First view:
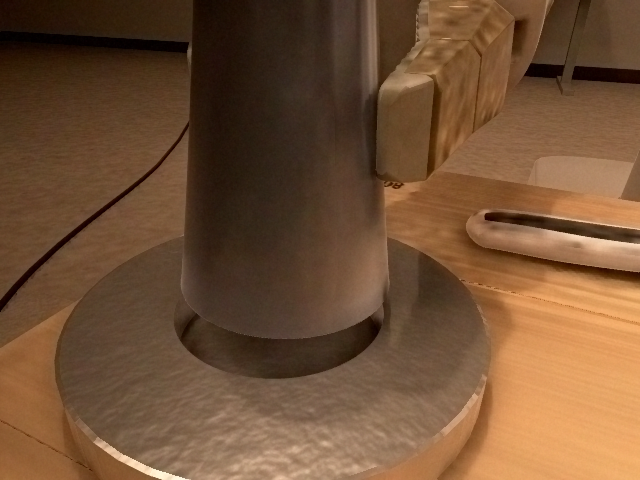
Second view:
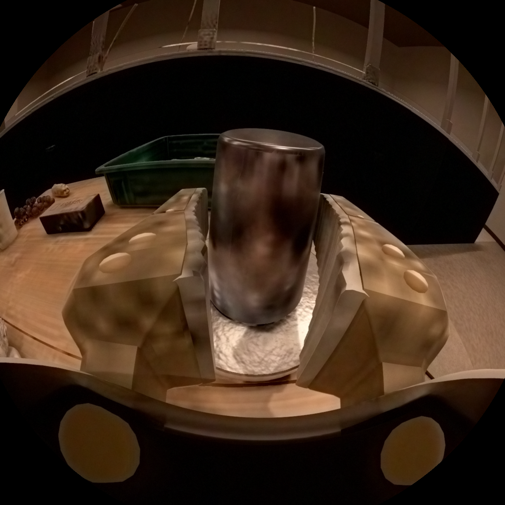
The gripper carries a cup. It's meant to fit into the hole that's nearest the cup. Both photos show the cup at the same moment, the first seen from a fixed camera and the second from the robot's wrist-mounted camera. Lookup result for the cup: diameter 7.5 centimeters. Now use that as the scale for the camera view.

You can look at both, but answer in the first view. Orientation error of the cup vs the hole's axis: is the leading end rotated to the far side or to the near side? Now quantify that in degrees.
1 degree to the near side
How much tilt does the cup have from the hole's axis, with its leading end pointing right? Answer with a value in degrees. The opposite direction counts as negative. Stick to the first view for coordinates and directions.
-1
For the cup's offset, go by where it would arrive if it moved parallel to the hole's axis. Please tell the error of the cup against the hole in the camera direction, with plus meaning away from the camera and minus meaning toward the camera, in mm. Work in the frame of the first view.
+3.4 mm
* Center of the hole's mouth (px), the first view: (280, 304)
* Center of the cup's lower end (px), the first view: (286, 275)
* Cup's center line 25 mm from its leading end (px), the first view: (286, 213)
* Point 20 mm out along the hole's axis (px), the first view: (279, 257)
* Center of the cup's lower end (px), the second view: (255, 280)
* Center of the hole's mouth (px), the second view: (254, 284)
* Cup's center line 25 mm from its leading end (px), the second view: (257, 257)
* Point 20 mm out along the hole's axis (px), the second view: (256, 267)
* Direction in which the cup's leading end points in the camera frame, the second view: [-0.07, 0.72, 0.69]
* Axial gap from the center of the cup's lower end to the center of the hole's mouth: 10.3 mm
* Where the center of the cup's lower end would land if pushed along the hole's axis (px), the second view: (254, 288)
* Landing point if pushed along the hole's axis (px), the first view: (286, 299)
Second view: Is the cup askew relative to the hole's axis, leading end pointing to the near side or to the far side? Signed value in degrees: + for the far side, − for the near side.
+1
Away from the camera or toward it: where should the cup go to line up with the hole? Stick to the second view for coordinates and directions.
Away from it
